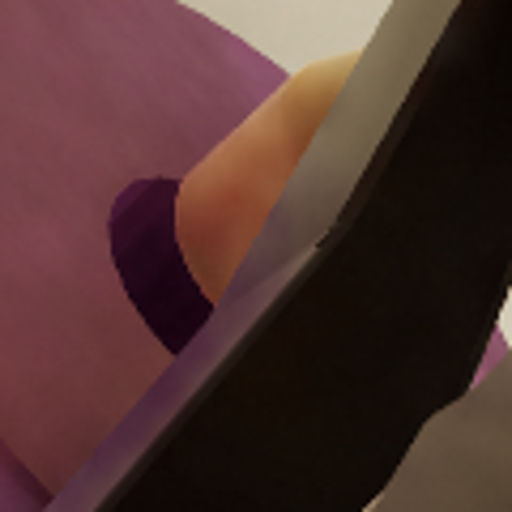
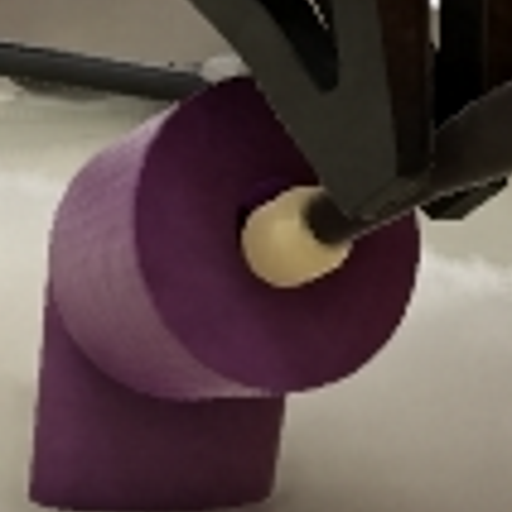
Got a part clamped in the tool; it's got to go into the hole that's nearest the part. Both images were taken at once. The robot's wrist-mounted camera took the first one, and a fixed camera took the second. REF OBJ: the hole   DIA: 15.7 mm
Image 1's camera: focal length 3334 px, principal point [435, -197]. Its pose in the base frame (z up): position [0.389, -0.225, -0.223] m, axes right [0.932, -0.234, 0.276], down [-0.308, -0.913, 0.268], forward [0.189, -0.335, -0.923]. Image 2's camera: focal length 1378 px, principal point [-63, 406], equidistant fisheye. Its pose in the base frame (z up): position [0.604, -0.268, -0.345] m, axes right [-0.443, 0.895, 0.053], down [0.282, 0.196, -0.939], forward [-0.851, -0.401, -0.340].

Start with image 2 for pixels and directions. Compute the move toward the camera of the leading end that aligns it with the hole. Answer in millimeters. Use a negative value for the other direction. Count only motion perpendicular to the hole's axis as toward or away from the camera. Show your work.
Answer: Image 2: leading end at [276, 247], hole at [284, 229]
Image 1: leading end at [254, 269], hole at [224, 294]
Let g be the gap along the axis, d the offset away from image 2's camera, and s the offset downward in image 2
s ≈ 2.2 mm
In image 2 it looks -1.8 mm out along the axis: 0.47 g + 0.88 d - 0.01 s = -1.8
In image 1 it looks 2.1 mm out along the axis: 0.86 g - 0.36 d + 0.37 s = 2.1
Solving: g = 0.5 mm, d = -2.3 mm
Answer: -2.3
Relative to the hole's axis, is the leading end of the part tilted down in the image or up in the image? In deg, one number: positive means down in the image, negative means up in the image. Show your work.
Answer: Leading end at [276, 247]
50 mm back along its center line: [470, 149]
If it were straight, that would be at [463, 193]
The difference has a component of 40.4 px up in the image
At about 8.59 px/mm, that's 40.4 / 8.59 = 4.7 mm
Its back end leans asin(4.7 / 50) = 5° that way, so its leading end points down in the image
Answer: 5
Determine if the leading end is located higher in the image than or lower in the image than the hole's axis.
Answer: Lower
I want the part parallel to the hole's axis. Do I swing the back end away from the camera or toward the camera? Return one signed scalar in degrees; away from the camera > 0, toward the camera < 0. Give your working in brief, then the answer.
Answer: Leading end at [276, 247]
50 mm back along its center line: [470, 149]
If it were straight, that would be at [463, 193]
The difference has a component of 21.1 px away from the camera
At about 6.83 px/mm, that's 21.1 / 6.83 = 3.1 mm
Its back end leans asin(3.1 / 50) = 4° that way, so its leading end points toward the camera
Answer: -4
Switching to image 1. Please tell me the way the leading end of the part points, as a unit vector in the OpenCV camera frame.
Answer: [-0.63, 0.61, 0.49]
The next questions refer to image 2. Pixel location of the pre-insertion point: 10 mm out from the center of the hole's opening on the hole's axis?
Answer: [314, 220]
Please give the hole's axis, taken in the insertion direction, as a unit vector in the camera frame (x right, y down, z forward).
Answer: [-0.21, 0.02, 0.98]
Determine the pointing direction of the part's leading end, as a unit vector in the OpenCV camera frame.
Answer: [-0.24, 0.13, 0.96]
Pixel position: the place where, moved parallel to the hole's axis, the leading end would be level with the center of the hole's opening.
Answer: [275, 247]
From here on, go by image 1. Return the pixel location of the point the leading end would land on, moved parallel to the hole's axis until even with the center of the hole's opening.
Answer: [248, 275]
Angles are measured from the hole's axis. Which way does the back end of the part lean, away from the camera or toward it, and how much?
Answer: Toward the camera, 6 degrees.
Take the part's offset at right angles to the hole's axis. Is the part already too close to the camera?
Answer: No
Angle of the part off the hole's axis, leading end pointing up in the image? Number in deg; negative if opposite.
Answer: 1
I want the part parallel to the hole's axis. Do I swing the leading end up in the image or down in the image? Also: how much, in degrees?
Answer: Down, 1°
